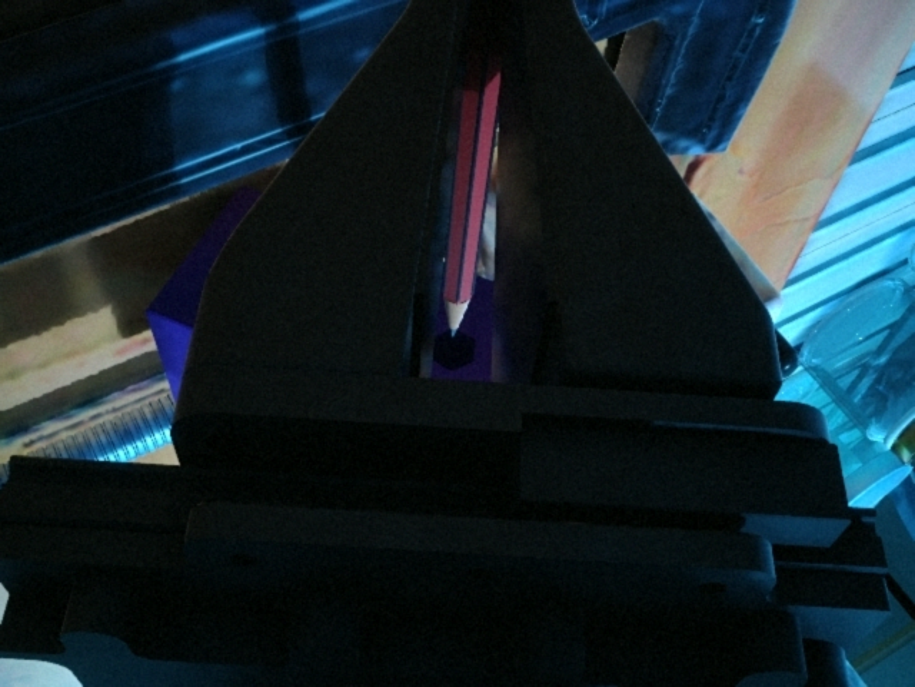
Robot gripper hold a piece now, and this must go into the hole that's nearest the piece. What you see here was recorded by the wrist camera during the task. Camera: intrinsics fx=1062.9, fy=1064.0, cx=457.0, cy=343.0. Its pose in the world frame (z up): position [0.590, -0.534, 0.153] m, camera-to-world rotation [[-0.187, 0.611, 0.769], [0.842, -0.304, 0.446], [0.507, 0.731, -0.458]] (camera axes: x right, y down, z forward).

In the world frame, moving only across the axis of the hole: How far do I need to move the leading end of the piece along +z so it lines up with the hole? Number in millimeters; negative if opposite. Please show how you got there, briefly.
Move right ≈ 0.4 mm, along [-0.13, 0.81, 0.57]
Move farther from the camera ≈ 0.8 mm, along [-0.09, 0.56, -0.82]
z: 0.4 × 0.57 + 0.8 × -0.82 = -0.4 mm
Final answer: -0.4
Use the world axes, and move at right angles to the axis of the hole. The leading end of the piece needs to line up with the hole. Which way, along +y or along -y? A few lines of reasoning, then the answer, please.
Move right ≈ 0.4 mm, along [-0.13, 0.81, 0.57]
Move farther from the camera ≈ 0.8 mm, along [-0.09, 0.56, -0.82]
y: 0.4 × 0.81 + 0.8 × 0.56 = 0.8 mm
Final answer: +y
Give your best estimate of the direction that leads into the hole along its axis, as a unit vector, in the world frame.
[0.99, 0.16, 0.00]
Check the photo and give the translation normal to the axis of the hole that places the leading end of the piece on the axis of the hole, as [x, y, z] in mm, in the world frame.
[-0.1, 0.8, -0.4]
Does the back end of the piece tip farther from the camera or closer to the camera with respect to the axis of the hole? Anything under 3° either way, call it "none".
Closer
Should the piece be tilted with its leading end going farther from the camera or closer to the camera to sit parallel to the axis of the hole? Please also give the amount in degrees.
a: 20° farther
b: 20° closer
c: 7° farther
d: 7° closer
d
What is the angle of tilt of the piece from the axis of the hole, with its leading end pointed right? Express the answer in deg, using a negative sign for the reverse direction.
-1
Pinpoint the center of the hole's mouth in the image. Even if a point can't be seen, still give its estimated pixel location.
(453, 349)
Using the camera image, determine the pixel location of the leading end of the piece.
(452, 335)
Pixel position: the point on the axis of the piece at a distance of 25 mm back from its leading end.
(458, 278)
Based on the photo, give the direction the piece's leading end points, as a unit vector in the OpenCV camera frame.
[-0.06, 0.45, 0.89]
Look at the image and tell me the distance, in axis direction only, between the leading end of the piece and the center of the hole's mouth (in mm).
6.6
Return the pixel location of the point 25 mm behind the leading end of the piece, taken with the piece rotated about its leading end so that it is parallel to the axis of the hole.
(458, 266)
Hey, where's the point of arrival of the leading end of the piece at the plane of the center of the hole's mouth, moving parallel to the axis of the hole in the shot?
(451, 352)
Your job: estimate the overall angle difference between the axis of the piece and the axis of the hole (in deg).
7
